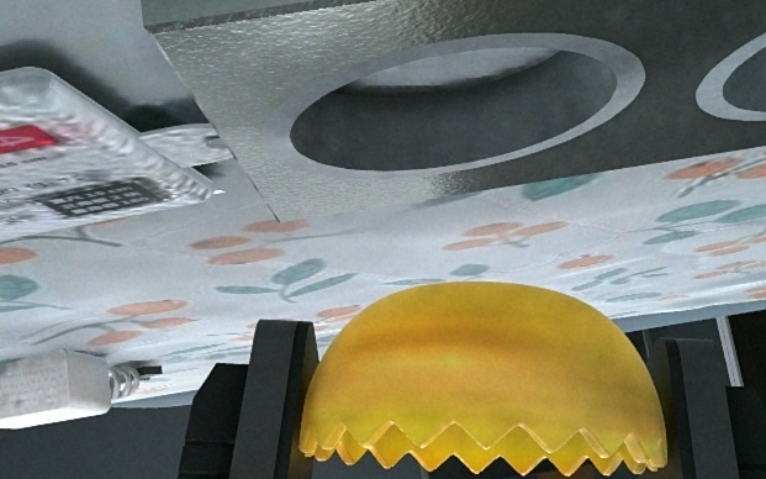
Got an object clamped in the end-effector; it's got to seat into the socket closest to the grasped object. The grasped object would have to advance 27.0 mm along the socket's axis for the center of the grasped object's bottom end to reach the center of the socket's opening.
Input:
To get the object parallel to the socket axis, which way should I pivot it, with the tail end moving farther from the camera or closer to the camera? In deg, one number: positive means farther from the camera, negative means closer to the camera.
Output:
5.6

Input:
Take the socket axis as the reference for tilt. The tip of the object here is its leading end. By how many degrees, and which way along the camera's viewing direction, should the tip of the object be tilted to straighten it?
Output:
5.6° toward the camera

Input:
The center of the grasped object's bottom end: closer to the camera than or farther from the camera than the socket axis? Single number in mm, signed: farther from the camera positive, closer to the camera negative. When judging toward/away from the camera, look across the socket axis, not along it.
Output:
-2.1

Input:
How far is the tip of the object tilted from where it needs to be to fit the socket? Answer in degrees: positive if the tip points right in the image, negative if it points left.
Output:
+11.3°

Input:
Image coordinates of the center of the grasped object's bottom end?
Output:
(485, 300)

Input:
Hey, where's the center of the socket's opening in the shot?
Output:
(454, 118)

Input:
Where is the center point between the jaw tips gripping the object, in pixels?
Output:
(481, 390)

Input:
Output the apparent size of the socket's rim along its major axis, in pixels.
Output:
331

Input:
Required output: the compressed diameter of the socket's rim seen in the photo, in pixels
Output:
110

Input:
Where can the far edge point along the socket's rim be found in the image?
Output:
(461, 163)

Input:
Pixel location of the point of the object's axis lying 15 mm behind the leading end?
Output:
(481, 412)

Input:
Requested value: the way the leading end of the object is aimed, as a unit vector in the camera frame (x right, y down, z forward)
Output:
[0.04, -0.95, 0.30]

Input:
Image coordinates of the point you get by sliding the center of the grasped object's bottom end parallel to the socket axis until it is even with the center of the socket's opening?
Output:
(452, 113)

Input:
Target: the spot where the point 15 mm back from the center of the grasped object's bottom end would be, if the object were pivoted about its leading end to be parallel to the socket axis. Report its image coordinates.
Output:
(504, 411)
